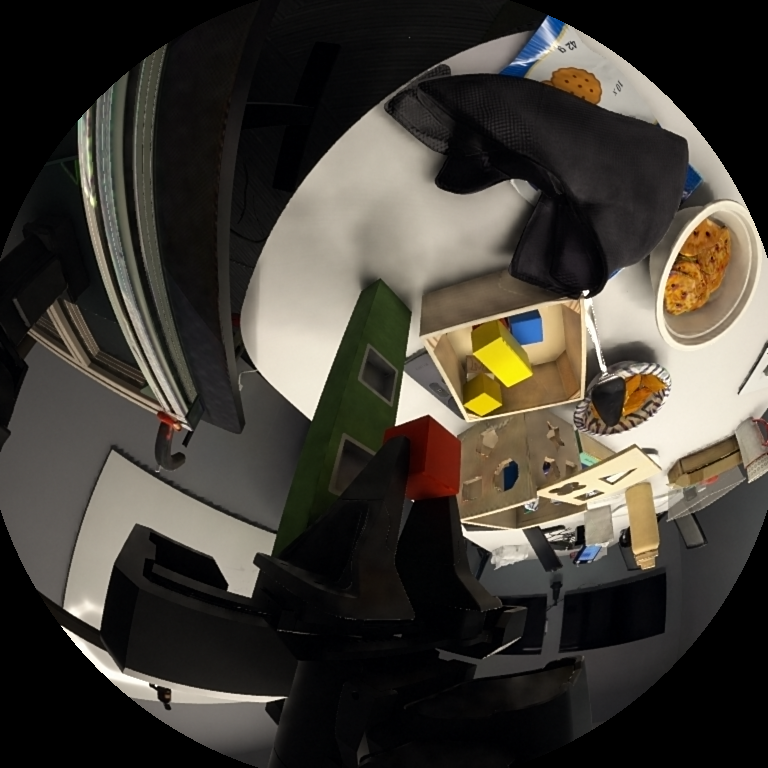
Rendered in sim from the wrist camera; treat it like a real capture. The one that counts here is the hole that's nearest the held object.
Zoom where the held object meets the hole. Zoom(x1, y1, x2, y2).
zoom(290, 400, 470, 580)
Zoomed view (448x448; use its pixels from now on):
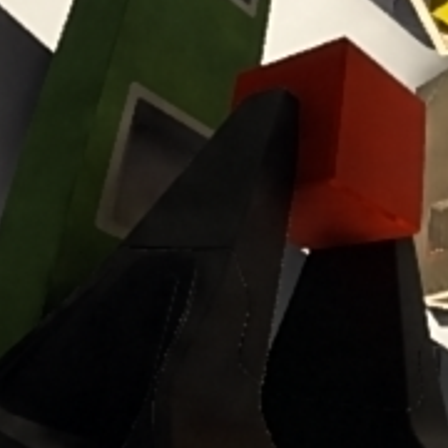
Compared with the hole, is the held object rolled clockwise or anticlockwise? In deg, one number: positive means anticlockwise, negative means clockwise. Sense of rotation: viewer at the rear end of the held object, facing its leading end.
-2
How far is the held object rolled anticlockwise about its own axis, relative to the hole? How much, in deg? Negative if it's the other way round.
-2
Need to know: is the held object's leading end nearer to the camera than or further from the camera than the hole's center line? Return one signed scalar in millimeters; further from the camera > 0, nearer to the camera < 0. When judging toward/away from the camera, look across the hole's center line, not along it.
1.7
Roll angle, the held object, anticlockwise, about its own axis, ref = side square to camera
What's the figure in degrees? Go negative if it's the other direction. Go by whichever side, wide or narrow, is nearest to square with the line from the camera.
-32
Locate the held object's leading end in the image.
[271, 164]
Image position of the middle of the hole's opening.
[171, 180]
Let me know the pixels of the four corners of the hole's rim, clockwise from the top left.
[137, 95], [224, 148], [204, 261], [106, 219]
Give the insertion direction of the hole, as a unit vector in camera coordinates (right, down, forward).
[-0.75, 0.32, 0.58]
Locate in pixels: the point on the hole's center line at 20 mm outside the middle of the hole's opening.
[238, 169]
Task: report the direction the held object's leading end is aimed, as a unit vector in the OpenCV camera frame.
[-0.71, 0.35, 0.61]
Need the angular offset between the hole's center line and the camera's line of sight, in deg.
44°
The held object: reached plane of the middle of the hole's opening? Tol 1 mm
no
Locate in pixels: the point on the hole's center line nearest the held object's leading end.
[266, 165]
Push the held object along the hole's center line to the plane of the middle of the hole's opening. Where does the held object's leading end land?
[176, 180]
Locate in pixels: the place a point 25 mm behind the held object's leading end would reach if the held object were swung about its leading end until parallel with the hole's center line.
[380, 142]
